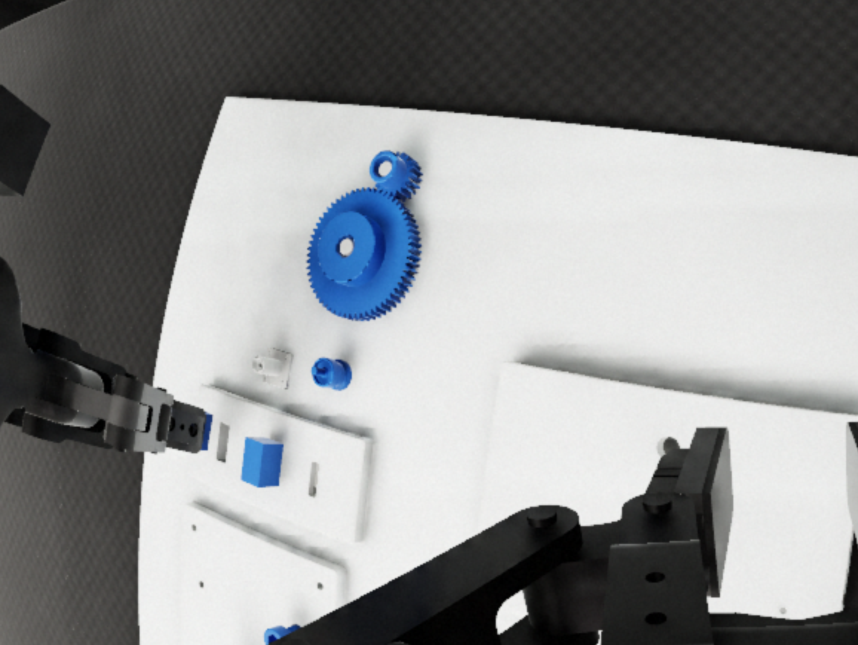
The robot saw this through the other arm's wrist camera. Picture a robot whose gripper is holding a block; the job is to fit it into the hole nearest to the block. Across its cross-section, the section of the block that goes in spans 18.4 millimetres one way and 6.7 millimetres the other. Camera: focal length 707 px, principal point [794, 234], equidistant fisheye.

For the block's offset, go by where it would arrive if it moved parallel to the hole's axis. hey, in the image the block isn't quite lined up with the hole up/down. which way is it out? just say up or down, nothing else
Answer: up

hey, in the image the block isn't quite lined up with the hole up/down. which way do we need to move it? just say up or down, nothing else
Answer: down

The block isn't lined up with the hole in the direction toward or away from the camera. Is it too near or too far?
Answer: Too far
